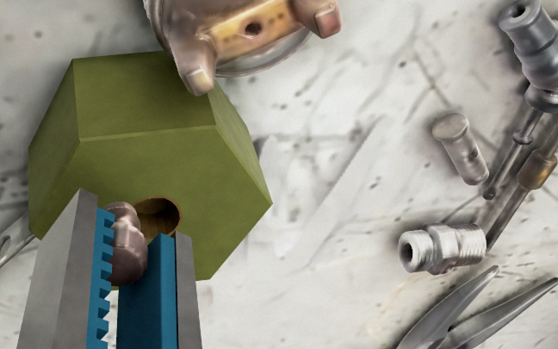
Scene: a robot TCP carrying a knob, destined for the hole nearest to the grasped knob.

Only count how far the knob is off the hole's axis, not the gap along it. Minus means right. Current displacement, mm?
6.8 mm
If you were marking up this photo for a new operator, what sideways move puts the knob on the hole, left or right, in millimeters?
Right, 6.8 mm
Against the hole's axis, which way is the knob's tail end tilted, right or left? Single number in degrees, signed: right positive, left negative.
-7
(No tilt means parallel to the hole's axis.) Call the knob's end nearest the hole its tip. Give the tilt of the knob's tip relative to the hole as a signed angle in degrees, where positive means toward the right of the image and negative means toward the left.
+7°
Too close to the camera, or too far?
Too close.
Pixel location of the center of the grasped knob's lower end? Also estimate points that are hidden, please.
(119, 214)
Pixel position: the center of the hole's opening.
(152, 218)
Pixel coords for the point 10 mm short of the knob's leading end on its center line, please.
(117, 252)
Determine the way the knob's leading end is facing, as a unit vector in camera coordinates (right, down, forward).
[-0.01, -0.74, 0.67]
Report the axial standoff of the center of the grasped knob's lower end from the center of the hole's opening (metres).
0.0147 m
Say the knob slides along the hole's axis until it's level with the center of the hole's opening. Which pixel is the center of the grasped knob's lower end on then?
(113, 165)
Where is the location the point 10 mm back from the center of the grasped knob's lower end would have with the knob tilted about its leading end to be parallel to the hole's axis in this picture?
(123, 251)
